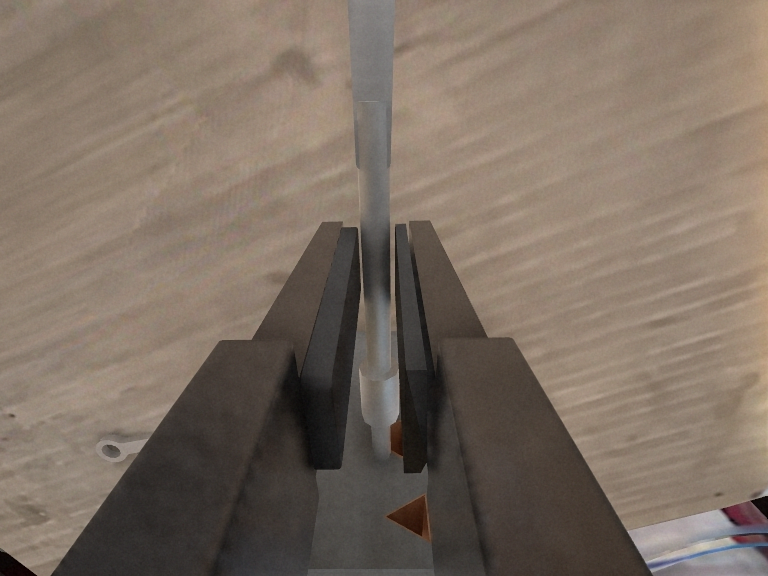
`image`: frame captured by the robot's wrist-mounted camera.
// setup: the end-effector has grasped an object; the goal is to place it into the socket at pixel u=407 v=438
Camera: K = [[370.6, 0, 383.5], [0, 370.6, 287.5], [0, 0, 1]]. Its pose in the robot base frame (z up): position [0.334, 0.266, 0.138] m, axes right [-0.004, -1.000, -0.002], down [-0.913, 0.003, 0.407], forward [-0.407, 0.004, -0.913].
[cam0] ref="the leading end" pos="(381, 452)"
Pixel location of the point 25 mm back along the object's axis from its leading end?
(379, 383)
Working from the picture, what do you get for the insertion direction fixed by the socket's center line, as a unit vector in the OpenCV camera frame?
[0.00, 0.91, 0.41]
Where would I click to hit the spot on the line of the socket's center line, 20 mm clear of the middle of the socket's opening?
(409, 380)
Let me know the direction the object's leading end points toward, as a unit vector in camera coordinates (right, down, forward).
[0.01, 0.87, 0.50]
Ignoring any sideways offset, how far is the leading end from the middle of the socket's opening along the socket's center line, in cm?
0.14 cm
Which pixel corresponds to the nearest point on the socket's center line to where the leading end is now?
(407, 434)
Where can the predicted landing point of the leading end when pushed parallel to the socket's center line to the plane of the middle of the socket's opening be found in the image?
(381, 456)
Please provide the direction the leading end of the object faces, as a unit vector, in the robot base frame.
[-0.99, -0.01, -0.11]
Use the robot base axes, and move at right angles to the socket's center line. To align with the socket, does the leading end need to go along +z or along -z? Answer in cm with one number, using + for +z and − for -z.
-0.63
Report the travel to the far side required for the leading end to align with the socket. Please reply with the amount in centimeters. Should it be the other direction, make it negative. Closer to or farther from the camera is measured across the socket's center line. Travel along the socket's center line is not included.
+0.66
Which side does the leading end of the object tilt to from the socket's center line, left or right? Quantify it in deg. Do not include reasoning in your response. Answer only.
0°
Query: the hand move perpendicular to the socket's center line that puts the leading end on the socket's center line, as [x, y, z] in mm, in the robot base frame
[0.0, -7.3, -6.3]
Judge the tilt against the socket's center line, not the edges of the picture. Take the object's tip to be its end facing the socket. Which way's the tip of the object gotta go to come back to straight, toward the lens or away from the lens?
Toward
